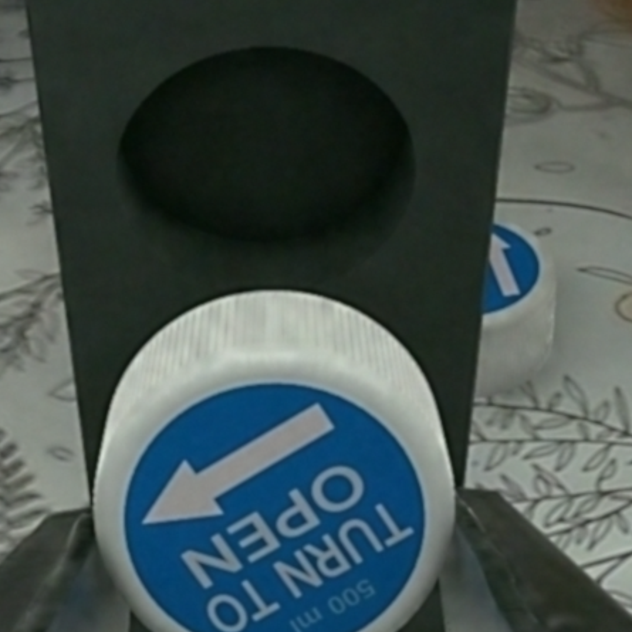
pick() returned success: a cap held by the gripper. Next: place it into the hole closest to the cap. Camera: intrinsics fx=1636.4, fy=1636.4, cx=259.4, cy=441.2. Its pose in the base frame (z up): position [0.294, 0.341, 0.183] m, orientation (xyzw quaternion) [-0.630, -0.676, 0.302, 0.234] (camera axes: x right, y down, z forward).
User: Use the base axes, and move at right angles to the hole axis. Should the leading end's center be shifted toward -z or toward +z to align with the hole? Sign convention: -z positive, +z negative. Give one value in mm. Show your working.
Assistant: Move to the right ≈ 0.5 mm, along [-0.12, 0.99, -0.02]
Move further from the camera ≈ -2.8 mm, along [0.00, -0.02, -1.00]
z: 0.5 × -0.02 + -2.8 × -1.0 = 2.8 mm
=> -2.8
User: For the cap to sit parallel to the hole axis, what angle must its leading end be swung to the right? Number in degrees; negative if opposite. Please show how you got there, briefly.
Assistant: Leading end at (273, 449)
10 mm back along its center line: (273, 495)
If it were straight, that would be at (276, 532)
The difference has a component of 1.2 px to the left
At about 11.76 px/mm, that's 1.2 / 11.76 = 0.1 mm
Its rear end leans asin(0.1 / 10) = 1° that way, so its leading end points to the right
=> -1
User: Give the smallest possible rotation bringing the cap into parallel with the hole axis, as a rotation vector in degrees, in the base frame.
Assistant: [-3, 22, 0]
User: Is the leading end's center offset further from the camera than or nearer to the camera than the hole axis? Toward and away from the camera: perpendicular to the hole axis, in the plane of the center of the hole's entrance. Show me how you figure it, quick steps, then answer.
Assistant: Leading end at (273, 449), hole at (265, 178)
Gap along the axis ≈ 37.0 mm
Pushed straight in, it lands at (261, 200)
Its miss has a component of 21.9 px further from the camera
Scale that way ≈ 7.73 px/mm
Offset = 21.9 / 7.73 = 2.8 mm
=> further
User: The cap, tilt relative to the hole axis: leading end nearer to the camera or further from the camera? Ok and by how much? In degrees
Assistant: 22° further
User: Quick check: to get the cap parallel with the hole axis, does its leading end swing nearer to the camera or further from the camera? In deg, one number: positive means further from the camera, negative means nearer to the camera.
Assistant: -22
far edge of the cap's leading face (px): (279, 597)
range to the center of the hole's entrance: 17.4 cm
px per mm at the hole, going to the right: 9.5
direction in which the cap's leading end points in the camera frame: [0.00, -0.39, 0.92]
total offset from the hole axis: 2.9 mm
